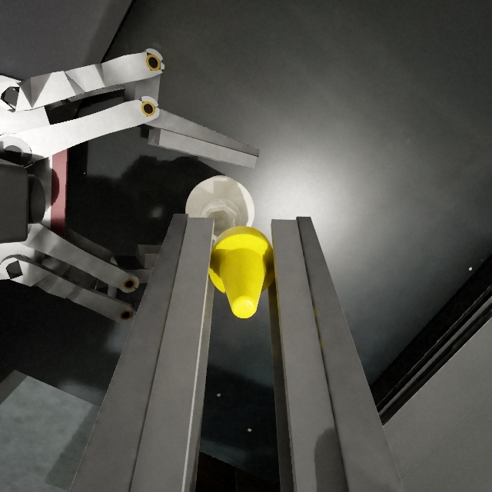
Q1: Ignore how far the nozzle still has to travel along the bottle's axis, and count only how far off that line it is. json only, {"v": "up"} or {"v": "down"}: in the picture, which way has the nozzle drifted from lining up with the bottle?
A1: {"v": "down"}
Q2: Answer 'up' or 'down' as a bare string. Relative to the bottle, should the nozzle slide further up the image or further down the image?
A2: up
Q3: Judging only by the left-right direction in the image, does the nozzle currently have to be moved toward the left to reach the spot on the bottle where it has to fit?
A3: Yes
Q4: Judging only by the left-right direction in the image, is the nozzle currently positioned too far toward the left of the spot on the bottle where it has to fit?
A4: No
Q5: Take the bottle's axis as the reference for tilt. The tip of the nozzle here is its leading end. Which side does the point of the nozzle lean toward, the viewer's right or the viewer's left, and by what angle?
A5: The viewer's right, 4°
